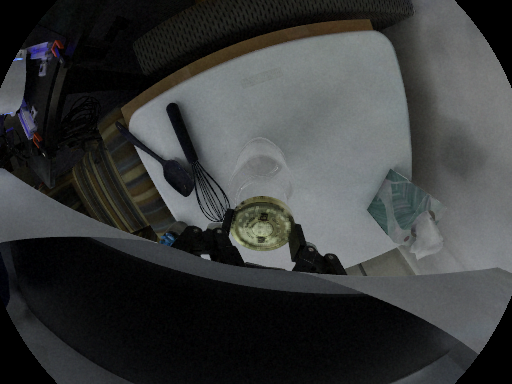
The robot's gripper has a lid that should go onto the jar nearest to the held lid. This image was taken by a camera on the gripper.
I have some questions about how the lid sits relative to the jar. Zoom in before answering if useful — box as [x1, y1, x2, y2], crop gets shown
[210, 140, 320, 250]
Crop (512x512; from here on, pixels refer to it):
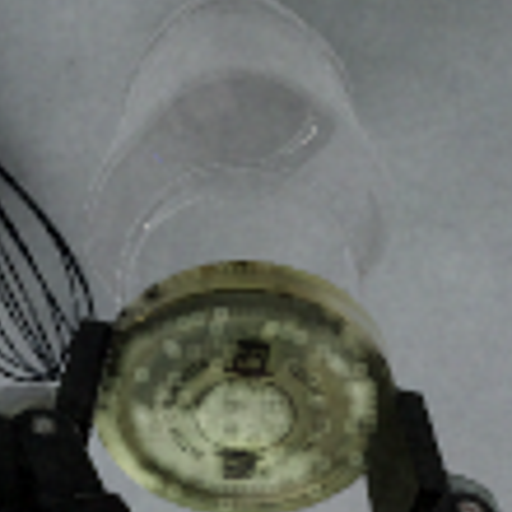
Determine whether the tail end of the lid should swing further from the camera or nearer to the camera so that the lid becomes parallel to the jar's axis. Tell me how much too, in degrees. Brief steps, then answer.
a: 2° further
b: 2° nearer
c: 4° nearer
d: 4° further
If it were straight, the lid would be seen about 36° from end-on
It's seen about 40° from end-on
Its tail end leans 40 - 36 = 4° further from the camera, so its leading end points nearer to the camera
Final answer: c
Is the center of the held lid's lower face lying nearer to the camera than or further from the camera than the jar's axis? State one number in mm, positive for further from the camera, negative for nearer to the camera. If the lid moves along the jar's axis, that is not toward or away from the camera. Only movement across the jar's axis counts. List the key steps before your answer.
Leading end at x=244, y=385, jar at x=242, y=302
Gap along the axis ≈ 21.6 mm
Pushed straight on, it lands at x=242, y=332
Its miss has a component of 30.3 px further from the camera
Scale that way ≈ 3.55 px/mm
Offset = 30.3 / 3.55 = 8.5 mm
Final answer: 8.5
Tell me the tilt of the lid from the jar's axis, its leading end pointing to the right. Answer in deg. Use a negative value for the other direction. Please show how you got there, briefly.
Leading end at x=244, y=385
10 mm back along its center line: x=243, y=415
If it were straight, that would be at x=245, y=412
The difference has a component of 1.5 px to the left
At about 4.71 px/mm, that's 1.5 / 4.71 = 0.3 mm
Its tail end leans asin(0.3 / 10) = 2° that way, so its leading end points to the right
Final answer: 2
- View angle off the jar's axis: 31°
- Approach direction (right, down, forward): [0.01, -0.45, 0.89]
